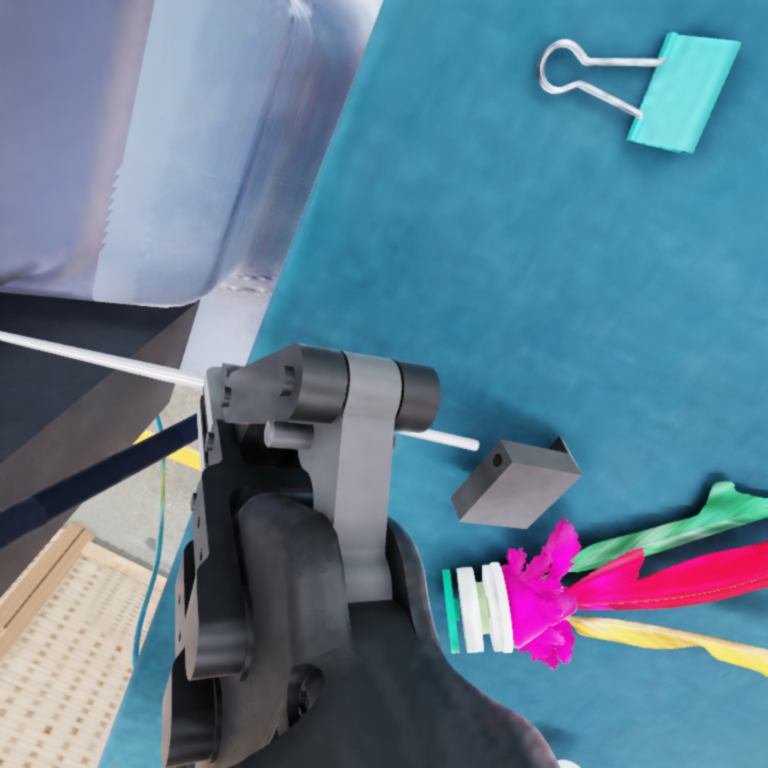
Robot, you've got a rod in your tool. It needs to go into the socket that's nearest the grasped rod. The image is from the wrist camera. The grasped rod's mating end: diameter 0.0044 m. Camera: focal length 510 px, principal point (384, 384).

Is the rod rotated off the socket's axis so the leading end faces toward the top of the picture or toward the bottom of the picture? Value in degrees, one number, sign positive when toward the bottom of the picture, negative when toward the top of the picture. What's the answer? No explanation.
2

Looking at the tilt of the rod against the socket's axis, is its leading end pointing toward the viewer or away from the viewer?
Toward

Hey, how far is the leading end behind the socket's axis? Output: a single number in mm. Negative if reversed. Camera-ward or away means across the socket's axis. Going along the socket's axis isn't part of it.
6.5
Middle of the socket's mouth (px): (497, 460)
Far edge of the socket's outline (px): (493, 459)
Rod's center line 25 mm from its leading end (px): (420, 432)
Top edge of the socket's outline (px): (498, 453)
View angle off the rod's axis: 62°
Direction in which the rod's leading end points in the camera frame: [0.93, 0.24, 0.28]
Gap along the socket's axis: 5.9 mm
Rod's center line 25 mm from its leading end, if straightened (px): (425, 435)
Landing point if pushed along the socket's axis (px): (488, 448)
